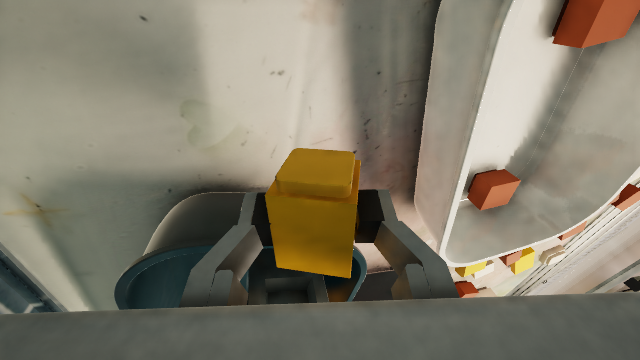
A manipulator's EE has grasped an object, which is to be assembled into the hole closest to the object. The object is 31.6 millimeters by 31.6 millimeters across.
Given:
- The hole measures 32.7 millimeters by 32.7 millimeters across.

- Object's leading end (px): (319, 244)
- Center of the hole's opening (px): (292, 300)
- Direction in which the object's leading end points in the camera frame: [0.01, 0.85, 0.53]
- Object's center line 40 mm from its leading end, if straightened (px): (344, 176)
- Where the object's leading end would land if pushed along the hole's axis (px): (295, 311)
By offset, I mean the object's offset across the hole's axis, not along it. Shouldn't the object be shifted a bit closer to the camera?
No
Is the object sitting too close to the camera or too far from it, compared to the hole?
Too close
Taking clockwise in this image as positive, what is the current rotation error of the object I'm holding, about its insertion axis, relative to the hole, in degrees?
+22.8°
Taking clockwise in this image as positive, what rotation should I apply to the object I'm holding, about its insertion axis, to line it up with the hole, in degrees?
-22.8°
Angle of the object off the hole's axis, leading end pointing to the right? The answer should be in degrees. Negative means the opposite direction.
14.5
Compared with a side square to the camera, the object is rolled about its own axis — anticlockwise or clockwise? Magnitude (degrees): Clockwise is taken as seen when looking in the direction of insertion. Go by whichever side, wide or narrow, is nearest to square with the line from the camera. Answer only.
Clockwise, 11.3°
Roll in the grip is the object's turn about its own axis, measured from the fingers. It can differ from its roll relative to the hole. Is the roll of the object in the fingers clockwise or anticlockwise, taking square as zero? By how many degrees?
Clockwise, 12.1°
